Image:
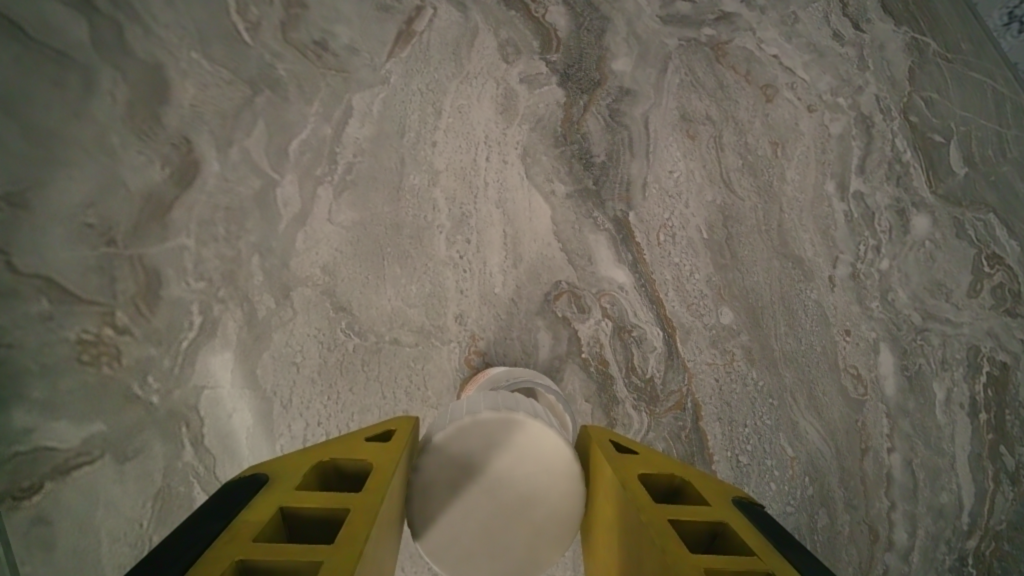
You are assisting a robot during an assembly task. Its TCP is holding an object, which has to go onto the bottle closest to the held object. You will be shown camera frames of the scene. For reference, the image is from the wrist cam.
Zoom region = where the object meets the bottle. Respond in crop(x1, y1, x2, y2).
crop(310, 226, 660, 576)
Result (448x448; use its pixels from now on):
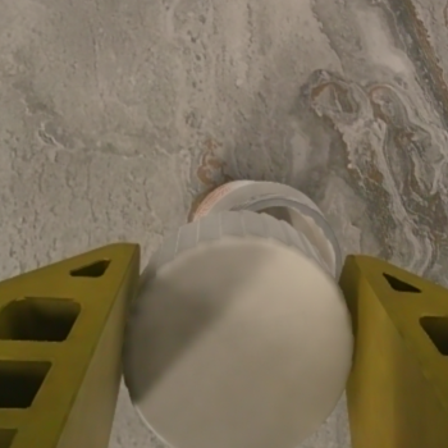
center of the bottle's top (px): [278, 266]
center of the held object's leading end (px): [235, 311]
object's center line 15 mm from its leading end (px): [240, 350]
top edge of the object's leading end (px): [237, 209]
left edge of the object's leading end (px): [131, 312]
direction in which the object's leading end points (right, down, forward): [-0.09, -0.01, 1.00]
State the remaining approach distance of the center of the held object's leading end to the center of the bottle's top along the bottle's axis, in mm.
Unclear from nearly end-on: roughly 19 to 35 mm. A look from the side would help.
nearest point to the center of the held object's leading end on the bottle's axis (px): [305, 291]
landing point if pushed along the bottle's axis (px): [223, 281]
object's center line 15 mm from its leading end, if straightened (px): [245, 333]
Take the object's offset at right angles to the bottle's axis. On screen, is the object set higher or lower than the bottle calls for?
lower
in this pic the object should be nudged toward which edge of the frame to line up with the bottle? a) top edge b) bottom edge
a
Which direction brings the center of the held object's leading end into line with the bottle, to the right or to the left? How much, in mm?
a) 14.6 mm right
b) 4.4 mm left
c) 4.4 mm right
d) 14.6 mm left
a
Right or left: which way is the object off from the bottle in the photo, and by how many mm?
Left, 14.6 mm
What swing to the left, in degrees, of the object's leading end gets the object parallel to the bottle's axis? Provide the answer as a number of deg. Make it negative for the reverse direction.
3
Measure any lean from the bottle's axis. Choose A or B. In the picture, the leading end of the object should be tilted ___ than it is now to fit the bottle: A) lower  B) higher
A
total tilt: 11°
